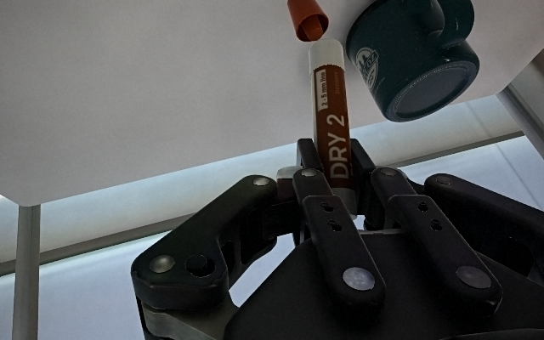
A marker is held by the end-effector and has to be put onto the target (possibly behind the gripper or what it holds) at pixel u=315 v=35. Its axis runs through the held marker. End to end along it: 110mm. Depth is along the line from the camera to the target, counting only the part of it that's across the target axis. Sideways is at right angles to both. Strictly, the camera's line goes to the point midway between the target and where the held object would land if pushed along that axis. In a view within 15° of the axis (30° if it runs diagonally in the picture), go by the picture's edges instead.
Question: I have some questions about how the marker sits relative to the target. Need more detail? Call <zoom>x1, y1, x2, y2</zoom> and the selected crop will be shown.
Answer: <zoom>280, 0, 380, 100</zoom>
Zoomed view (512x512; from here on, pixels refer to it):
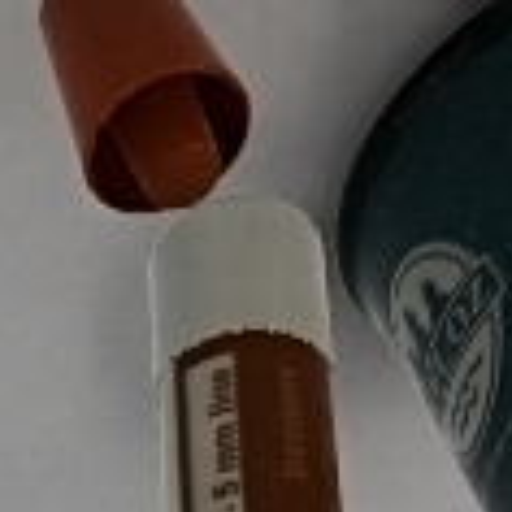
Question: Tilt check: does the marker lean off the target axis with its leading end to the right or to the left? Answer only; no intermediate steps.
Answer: Right
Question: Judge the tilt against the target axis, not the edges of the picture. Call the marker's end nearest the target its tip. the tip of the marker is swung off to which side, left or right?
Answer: right
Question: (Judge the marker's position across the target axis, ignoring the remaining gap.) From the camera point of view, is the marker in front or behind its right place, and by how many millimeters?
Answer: Behind, 1.8 mm
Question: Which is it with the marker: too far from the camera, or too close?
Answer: Too far from the camera, 1.8 mm.
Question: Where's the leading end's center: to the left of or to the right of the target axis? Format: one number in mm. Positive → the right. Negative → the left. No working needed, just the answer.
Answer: +1.1
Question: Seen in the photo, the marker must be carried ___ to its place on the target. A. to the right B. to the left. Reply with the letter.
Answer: B
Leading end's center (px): x=234, y=253
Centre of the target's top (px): x=185, y=179
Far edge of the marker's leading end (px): x=258, y=306
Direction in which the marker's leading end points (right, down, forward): [0.00, -0.93, 0.38]
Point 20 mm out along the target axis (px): x=252, y=316
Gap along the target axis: 10.5 mm
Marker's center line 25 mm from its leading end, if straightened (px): x=324, y=435
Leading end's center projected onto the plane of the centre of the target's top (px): x=200, y=183
